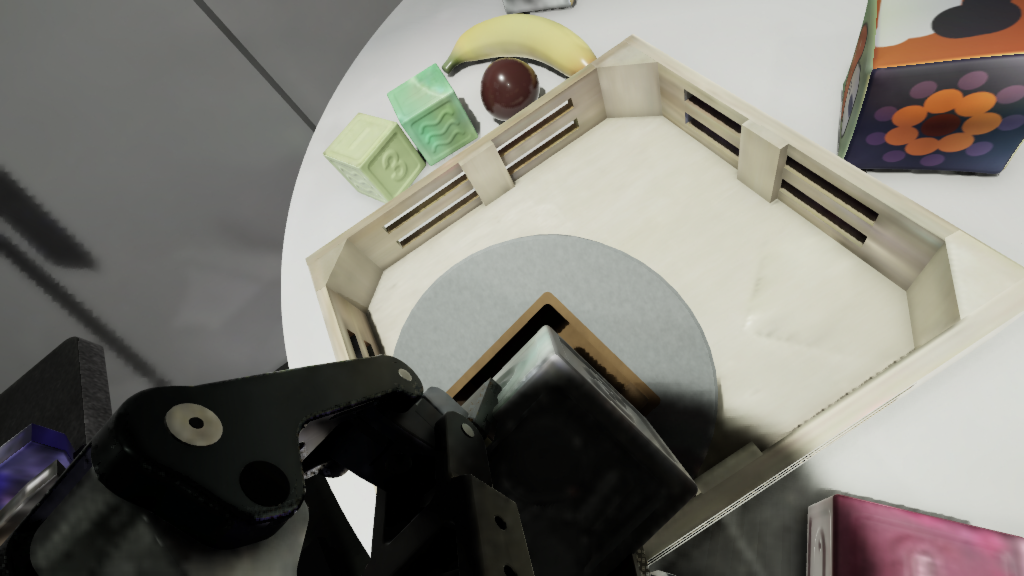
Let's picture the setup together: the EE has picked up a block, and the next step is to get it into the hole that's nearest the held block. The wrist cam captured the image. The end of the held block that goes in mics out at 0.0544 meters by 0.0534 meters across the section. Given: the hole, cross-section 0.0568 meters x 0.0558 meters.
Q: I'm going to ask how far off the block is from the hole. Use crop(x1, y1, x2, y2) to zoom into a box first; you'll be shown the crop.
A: crop(390, 166, 800, 576)
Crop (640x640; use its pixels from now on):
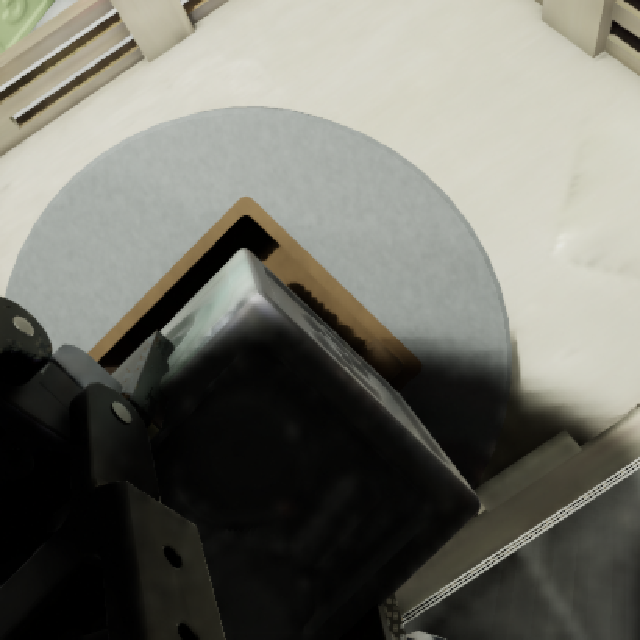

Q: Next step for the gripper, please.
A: Swing the block's tail end 4° left and 4° away from the camera, pivoting on its leading end. Move the block 4.8 mm toward the camera. Then push it straight in.

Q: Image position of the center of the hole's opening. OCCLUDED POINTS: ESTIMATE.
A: (246, 365)

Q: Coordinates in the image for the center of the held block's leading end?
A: (244, 400)

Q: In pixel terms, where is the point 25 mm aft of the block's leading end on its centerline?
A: (250, 442)

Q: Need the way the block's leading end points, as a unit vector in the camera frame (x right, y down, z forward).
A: [0.03, -0.06, 1.00]

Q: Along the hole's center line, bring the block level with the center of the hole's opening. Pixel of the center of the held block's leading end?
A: (245, 383)

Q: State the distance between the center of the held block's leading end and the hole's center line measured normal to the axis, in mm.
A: 4.8
